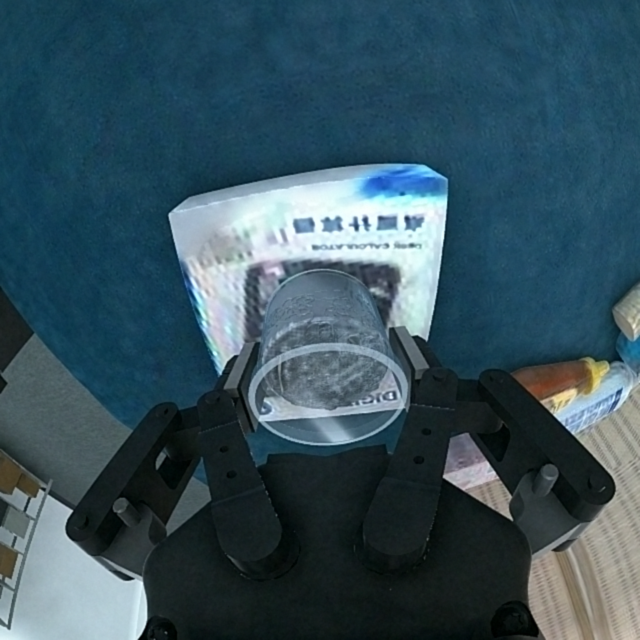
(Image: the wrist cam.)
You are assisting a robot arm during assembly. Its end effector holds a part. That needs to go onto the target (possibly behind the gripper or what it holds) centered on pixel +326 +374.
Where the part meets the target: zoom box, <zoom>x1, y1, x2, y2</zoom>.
<zoom>220, 250, 460, 490</zoom>
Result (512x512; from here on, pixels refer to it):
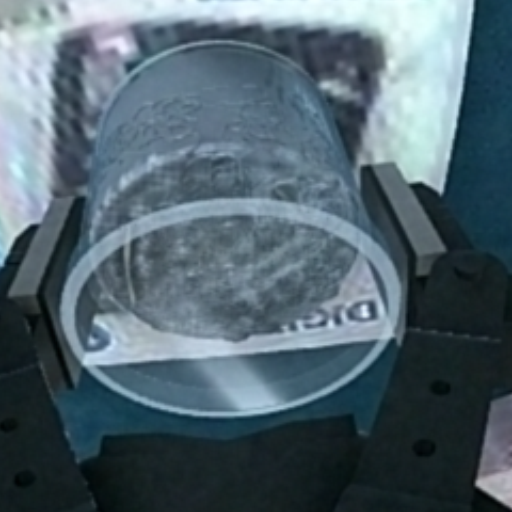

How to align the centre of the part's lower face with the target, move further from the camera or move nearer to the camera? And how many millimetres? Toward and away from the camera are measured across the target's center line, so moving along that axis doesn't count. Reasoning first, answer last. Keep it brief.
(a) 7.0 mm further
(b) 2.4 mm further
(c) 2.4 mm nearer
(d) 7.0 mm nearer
Leading end at (230, 300), target at (226, 265)
Gap along the axis ≈ 11.4 mm
Pushed straight on, it lands at (226, 256)
Its miss has a component of 8.8 px nearer to the camera
Scale that way ≈ 3.63 px/mm
Offset = 8.8 / 3.63 = 2.4 mm
Answer: b

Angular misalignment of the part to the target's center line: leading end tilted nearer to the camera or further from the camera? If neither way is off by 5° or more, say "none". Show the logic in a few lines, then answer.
Leading end at (230, 300)
10 mm back along its center line: (233, 344)
If it were straight, that would be at (234, 343)
The difference has a component of 0.6 px further from the camera
At about 3.56 px/mm, that's 0.6 / 3.56 = 0.2 mm
Its rear end leans asin(0.2 / 10) = 1° that way, so its leading end points nearer to the camera
Answer: none
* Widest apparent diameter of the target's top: 295 px
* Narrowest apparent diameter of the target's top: 209 px
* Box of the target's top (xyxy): [77, 142, 371, 355]
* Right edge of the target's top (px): (373, 250)
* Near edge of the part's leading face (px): (218, 172)
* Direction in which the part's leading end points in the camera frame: [-0.03, -0.59, 0.80]
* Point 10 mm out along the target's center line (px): (230, 303)
